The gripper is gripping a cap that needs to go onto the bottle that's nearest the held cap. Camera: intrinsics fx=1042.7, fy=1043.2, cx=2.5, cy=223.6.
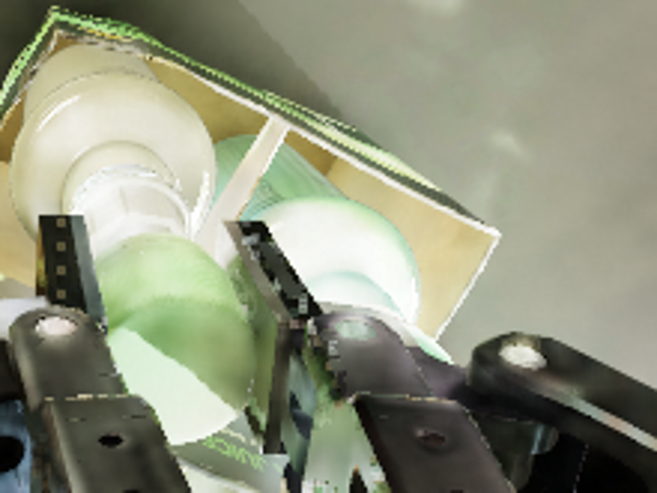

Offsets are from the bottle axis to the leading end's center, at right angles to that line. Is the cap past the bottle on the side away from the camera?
Yes

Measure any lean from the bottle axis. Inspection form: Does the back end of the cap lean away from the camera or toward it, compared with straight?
The back end leans 7° away from the camera.
